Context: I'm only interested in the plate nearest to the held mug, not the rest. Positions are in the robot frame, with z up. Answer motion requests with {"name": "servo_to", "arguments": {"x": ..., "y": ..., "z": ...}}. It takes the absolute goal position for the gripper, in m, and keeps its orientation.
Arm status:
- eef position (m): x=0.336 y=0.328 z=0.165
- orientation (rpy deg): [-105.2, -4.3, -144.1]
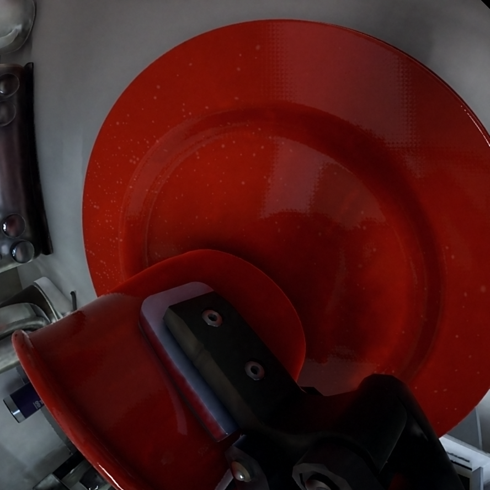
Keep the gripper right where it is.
{"name": "servo_to", "arguments": {"x": 0.336, "y": 0.328, "z": 0.165}}
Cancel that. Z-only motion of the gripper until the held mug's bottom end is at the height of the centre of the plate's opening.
{"name": "servo_to", "arguments": {"x": 0.336, "y": 0.328, "z": 0.159}}
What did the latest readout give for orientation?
[-105.2, -4.3, -144.1]
